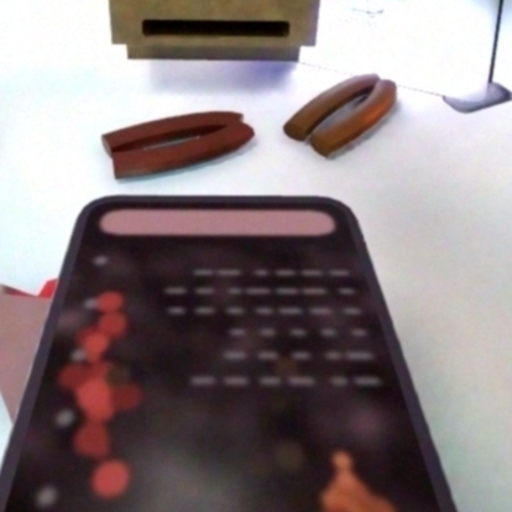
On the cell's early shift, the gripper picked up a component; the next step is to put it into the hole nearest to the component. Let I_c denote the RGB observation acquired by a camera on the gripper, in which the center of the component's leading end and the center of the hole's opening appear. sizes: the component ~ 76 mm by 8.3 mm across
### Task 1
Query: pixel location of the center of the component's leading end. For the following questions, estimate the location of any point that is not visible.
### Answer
(216,204)

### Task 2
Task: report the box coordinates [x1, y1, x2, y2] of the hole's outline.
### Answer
[142, 19, 290, 39]

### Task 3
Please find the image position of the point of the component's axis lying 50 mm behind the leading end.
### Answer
(219,343)

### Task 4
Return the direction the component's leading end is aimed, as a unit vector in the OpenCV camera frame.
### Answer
[0.00, -0.53, 0.85]

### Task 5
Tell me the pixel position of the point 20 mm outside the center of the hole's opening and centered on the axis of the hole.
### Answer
(215,42)

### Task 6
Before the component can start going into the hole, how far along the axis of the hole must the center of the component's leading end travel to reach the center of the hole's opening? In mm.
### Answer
163.7 mm

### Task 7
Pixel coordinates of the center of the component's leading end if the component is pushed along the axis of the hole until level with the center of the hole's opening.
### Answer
(215,28)

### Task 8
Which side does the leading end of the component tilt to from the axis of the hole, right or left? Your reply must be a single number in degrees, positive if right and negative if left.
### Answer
0

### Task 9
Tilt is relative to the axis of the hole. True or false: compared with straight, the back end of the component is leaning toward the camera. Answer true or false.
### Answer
false

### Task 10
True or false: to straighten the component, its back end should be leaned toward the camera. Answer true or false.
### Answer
true

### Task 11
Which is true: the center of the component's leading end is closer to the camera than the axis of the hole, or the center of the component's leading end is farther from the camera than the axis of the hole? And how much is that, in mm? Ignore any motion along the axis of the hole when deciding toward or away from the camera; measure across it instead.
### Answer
closer, 0.4 mm
